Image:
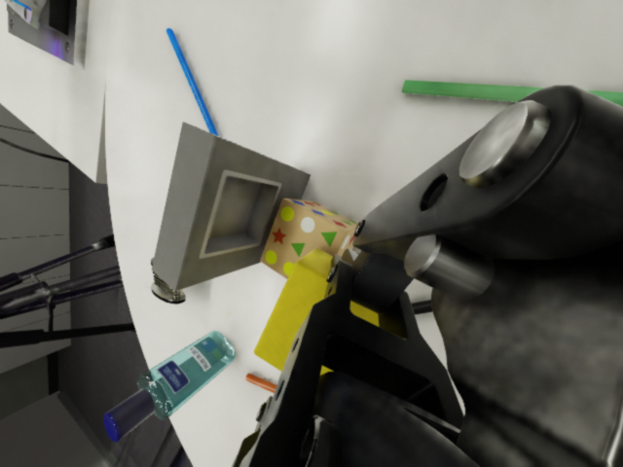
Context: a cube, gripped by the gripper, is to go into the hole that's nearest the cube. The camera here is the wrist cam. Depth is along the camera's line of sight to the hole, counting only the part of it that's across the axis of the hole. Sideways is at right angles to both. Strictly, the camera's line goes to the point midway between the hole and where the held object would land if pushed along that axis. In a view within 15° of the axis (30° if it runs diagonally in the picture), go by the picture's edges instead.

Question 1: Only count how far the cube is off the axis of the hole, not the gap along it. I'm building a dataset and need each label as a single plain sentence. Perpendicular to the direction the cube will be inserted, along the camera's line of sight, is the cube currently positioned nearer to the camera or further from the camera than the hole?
It is positioned nearer to the camera.
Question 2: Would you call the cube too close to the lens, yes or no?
Yes
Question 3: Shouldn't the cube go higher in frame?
Yes
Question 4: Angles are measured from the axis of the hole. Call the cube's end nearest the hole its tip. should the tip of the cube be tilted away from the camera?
yes
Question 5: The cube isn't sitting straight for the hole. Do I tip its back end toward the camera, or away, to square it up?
Toward
